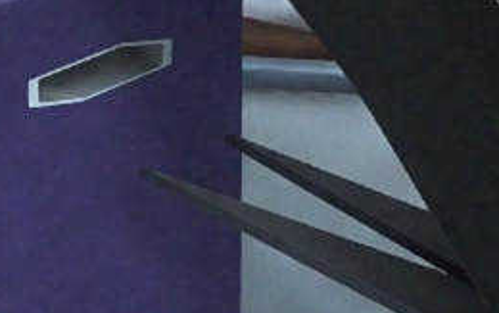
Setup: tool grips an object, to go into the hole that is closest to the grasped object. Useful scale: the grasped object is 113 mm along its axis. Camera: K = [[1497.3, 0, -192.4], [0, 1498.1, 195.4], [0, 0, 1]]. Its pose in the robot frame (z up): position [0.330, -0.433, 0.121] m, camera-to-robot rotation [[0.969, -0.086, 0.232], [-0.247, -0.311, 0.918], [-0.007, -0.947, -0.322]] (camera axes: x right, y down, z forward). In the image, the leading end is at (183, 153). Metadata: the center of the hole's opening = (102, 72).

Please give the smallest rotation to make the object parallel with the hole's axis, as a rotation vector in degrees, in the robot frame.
[-6, -2, -1]
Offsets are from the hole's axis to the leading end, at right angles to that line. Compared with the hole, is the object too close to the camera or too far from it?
Too far
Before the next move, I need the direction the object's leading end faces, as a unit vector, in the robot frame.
[-0.36, 0.92, 0.12]
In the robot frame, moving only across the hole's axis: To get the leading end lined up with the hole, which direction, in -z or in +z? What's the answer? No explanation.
+z
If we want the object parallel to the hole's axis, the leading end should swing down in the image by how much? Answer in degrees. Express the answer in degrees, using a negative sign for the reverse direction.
6.0
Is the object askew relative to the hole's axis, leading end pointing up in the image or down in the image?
up
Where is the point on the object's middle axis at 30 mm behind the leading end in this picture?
(442, 272)
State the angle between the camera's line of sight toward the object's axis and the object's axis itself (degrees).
55.0°
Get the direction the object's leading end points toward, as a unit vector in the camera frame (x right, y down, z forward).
[-0.58, -0.37, 0.73]
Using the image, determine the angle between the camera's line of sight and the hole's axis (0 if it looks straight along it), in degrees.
47.6°
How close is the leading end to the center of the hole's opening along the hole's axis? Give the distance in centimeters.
0.59 cm
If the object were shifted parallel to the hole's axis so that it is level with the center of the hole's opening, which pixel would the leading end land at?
(141, 140)
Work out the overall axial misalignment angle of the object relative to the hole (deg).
6.8°
